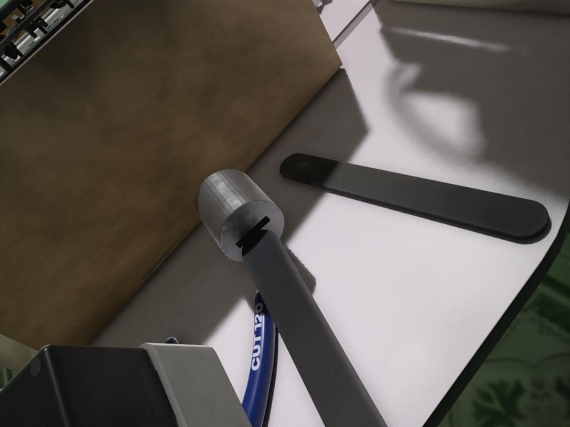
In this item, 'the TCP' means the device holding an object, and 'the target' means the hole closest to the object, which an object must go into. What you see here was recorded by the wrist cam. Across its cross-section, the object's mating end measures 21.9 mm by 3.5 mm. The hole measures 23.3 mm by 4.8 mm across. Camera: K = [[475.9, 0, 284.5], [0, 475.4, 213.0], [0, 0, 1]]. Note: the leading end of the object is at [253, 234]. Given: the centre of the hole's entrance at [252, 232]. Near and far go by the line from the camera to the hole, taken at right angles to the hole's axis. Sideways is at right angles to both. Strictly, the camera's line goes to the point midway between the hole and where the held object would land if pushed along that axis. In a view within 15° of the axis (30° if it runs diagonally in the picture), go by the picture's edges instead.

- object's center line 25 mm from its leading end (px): [271, 268]
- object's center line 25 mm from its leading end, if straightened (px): [273, 259]
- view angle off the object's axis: 51 deg
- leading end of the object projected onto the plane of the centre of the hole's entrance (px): [252, 233]
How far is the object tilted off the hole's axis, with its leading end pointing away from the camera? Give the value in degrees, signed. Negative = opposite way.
-10
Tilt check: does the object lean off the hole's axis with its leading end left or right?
right
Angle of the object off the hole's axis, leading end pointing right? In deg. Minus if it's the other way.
+9
